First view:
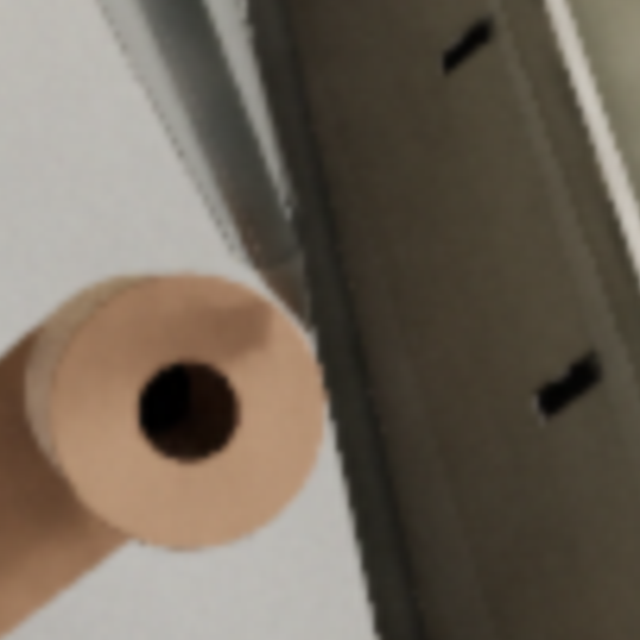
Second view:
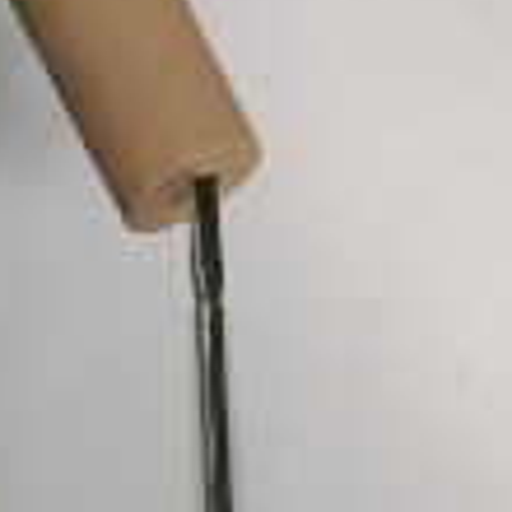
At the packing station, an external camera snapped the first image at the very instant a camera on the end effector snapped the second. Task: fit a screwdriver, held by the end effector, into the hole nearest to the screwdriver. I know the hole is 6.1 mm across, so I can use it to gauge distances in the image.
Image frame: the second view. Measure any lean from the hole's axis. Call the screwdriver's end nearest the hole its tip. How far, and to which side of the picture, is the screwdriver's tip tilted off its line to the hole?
24° to the right

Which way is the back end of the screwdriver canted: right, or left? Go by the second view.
It's canted left.

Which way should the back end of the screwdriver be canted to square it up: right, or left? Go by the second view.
It should be canted right.

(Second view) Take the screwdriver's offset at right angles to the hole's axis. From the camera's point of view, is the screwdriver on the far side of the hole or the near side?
The near side

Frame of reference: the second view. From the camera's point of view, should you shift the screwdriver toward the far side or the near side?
The far side

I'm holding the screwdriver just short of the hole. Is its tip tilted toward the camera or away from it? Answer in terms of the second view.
Away from the camera.

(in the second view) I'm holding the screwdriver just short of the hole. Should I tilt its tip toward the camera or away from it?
Toward the camera.

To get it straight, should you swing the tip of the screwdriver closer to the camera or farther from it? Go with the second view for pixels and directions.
closer
